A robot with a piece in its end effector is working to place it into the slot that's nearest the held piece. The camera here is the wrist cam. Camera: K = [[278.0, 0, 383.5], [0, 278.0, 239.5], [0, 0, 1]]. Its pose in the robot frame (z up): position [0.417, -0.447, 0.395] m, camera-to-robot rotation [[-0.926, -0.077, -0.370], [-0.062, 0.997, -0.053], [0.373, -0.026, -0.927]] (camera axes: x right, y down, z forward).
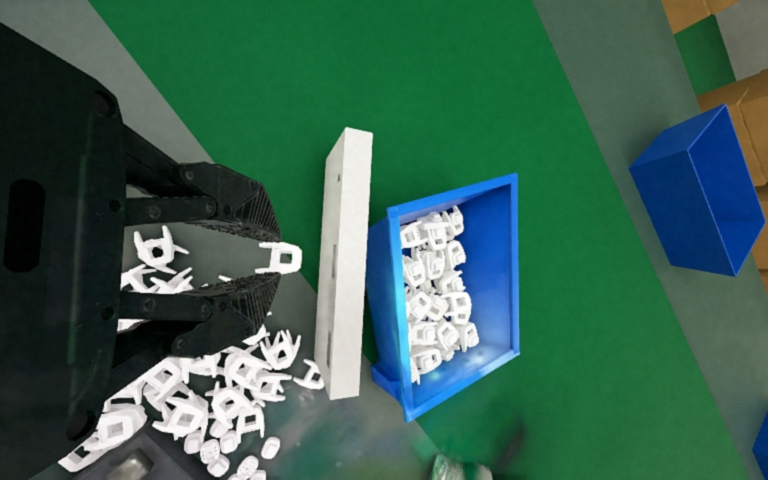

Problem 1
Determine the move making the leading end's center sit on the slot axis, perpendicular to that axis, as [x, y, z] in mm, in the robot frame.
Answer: [0.0, 1.9, -10.8]
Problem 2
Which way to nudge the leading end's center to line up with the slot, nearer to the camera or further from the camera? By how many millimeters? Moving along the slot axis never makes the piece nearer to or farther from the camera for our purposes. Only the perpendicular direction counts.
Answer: Unclear from this view: somewhere between 2 mm nearer and 14 mm further. A closer look or another angle would help.
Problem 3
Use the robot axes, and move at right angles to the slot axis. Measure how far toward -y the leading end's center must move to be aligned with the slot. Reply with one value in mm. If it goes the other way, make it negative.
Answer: -2
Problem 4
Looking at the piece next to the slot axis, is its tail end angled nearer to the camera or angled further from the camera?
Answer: Further
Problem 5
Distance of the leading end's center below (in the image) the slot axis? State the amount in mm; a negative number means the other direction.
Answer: -2
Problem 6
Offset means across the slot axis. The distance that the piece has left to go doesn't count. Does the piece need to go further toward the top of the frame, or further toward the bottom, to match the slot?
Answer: Further toward the bottom
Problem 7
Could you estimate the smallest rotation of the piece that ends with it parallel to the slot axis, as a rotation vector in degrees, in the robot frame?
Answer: [0, -13, -1]
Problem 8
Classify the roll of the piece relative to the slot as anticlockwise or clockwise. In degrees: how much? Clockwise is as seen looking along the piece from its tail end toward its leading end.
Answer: Anticlockwise, 17°
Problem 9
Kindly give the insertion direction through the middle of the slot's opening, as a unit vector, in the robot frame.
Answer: [-1.00, -0.01, 0.00]
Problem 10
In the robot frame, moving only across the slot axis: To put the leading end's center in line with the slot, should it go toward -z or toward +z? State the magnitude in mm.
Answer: Can't tell exactly from this view: probably between 15 mm -z and 1 mm +z. A closer look or another angle would help.
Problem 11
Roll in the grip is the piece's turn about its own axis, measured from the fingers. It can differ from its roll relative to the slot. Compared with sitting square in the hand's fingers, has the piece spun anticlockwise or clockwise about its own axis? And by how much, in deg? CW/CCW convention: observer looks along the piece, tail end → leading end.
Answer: Anticlockwise, 16°
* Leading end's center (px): (301, 258)
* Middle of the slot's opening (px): (333, 262)
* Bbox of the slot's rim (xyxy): [331, 244, 336, 280]
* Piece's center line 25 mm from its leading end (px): (264, 257)
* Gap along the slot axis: 26 mm
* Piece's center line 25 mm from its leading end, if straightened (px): (263, 257)
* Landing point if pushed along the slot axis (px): (336, 260)
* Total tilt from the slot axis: 13°
